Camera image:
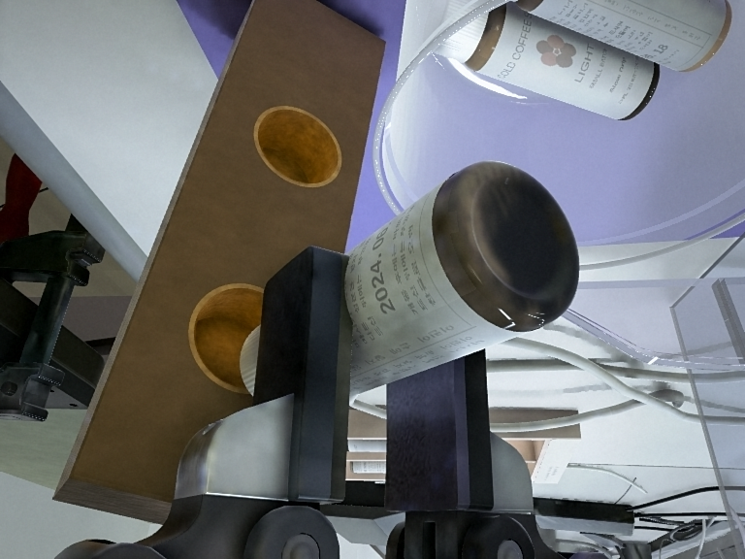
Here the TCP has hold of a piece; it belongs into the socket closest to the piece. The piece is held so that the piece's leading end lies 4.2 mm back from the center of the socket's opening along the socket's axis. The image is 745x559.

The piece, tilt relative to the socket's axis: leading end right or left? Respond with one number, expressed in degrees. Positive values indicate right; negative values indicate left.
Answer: -2
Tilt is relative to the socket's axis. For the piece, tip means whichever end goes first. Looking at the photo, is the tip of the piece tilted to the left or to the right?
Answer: To the left.
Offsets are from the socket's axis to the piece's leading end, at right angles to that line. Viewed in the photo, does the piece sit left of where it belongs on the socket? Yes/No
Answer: No
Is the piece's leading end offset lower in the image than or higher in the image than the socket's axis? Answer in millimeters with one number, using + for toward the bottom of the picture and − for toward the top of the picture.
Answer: 7.1
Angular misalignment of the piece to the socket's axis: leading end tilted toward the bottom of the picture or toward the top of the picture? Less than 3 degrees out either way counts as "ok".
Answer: up
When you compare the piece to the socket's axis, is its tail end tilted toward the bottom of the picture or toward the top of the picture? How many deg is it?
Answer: down, 4 degrees
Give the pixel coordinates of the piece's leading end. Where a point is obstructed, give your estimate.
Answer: (282, 365)
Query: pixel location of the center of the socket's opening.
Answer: (247, 336)
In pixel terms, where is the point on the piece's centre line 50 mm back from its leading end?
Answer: (404, 299)
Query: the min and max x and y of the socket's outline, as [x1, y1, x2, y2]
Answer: [193, 288, 296, 388]
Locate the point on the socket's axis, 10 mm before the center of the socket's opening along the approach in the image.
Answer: (262, 322)
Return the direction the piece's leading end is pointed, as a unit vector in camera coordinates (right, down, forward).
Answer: [-0.52, 0.33, 0.79]
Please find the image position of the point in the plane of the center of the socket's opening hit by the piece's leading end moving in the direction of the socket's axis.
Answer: (275, 370)
